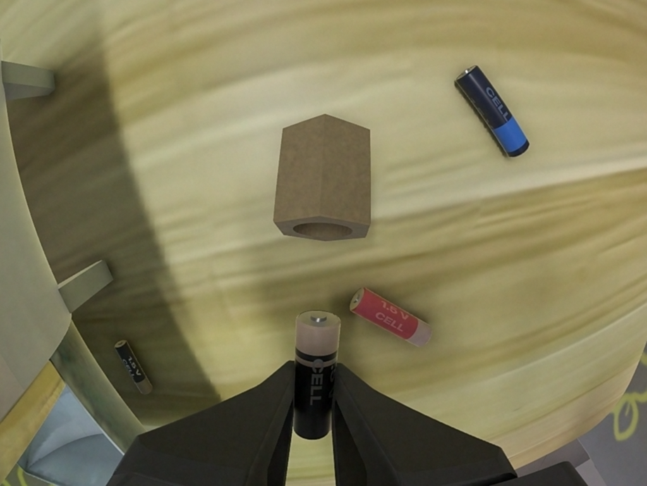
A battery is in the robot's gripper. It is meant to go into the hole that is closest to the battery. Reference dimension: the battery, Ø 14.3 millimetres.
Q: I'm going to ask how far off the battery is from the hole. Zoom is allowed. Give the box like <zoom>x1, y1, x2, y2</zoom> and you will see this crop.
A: <zoom>150, 146, 490, 486</zoom>
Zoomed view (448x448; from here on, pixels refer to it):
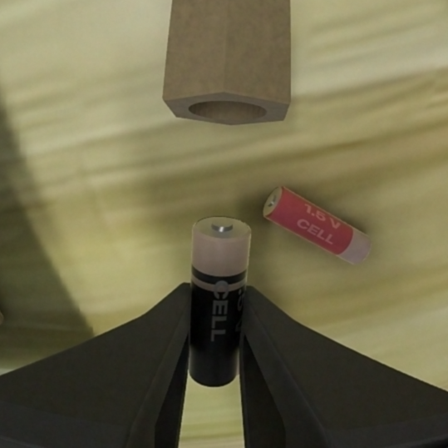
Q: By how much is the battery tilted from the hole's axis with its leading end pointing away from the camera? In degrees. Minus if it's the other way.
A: -22
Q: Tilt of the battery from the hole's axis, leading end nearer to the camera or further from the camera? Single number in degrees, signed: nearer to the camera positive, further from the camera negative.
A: 22
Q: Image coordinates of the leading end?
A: (222, 222)
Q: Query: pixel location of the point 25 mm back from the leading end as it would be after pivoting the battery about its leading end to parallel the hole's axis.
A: (217, 322)
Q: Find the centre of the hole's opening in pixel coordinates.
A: (227, 111)
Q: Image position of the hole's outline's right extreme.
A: (267, 113)
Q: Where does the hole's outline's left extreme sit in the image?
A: (188, 109)
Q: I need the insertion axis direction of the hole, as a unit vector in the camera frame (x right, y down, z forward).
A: [0.05, -0.98, 0.20]
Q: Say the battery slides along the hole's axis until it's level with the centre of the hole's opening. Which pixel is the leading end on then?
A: (227, 111)
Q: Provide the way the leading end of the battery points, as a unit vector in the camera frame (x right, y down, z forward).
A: [0.06, -0.98, -0.19]
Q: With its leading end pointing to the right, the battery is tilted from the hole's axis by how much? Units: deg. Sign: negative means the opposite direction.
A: 1
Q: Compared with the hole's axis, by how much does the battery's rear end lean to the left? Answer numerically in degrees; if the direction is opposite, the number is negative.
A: 1
